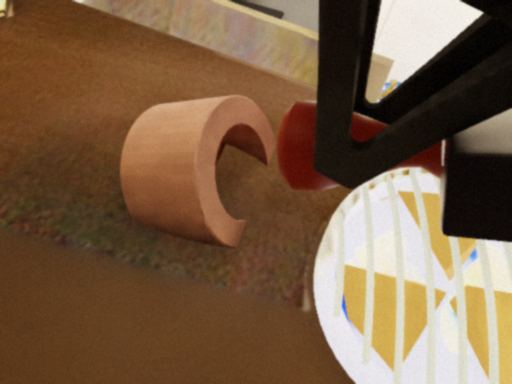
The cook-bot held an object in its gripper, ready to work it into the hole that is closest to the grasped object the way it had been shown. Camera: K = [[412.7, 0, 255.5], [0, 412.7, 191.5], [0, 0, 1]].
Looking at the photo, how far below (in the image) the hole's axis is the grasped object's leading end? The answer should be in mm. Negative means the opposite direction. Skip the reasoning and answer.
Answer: -9
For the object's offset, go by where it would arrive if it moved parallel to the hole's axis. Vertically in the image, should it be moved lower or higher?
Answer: Lower
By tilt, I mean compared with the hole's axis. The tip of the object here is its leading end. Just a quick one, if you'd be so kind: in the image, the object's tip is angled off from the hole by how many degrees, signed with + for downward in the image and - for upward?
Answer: -3°
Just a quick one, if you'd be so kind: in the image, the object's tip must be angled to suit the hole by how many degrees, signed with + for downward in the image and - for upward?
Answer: +3°
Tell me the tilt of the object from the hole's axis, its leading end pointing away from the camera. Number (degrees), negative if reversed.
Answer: -8
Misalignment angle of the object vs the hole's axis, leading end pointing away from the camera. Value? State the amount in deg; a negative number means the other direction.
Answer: -8
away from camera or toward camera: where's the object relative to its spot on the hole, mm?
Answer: away from camera, 11 mm
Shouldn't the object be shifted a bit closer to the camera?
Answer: Yes
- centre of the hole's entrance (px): [244, 172]
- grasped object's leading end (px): [285, 145]
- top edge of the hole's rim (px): [242, 123]
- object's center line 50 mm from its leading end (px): [435, 149]
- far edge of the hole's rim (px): [268, 170]
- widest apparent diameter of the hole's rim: 98 px
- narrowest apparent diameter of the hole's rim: 53 px
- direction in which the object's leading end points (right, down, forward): [-0.92, -0.06, 0.38]
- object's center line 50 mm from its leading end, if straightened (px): [434, 139]
